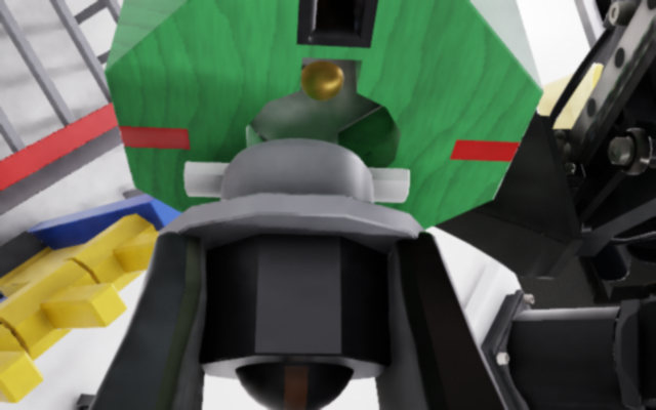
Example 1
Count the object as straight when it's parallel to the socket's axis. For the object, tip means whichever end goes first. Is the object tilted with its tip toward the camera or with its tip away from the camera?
It's tilted 13.3° with its tip toward the camera.

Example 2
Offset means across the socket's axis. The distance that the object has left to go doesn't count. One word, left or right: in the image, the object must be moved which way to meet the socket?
right

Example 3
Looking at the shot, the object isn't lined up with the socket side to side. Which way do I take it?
Right

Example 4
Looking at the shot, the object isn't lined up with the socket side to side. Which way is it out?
Left
